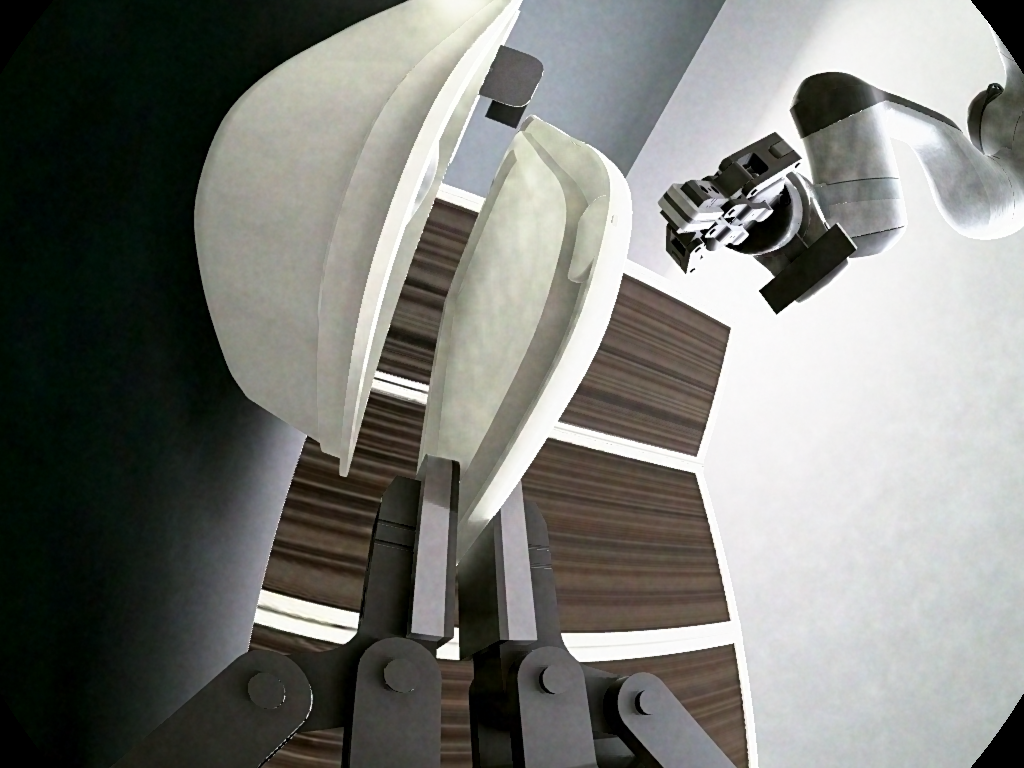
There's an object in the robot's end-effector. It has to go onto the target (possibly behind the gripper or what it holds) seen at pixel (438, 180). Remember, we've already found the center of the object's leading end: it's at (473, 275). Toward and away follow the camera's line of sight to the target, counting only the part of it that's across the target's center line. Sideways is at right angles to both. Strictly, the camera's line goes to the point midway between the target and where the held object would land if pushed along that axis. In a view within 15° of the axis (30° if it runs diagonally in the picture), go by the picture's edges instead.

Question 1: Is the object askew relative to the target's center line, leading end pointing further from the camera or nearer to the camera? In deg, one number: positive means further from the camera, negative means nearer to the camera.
1
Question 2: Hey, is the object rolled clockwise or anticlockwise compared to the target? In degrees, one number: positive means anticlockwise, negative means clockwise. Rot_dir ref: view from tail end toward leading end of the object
-21
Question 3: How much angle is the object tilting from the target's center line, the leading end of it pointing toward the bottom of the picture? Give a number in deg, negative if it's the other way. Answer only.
0
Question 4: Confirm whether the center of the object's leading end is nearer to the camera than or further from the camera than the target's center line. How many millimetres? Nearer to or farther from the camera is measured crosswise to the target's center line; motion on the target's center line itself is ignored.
Can't tell exactly from this view: somewhere between 4.0 mm further and 19.0 mm further. I'd look again from closer, or from another side.
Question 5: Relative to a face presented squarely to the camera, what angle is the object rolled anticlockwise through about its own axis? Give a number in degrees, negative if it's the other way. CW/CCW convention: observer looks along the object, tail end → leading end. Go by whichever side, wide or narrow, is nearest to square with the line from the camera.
24
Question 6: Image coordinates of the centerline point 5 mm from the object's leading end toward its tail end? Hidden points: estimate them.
(486, 280)
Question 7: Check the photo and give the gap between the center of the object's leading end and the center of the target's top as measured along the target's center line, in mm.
24.1 mm
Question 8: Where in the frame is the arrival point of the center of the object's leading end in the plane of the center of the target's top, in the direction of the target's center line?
(411, 255)
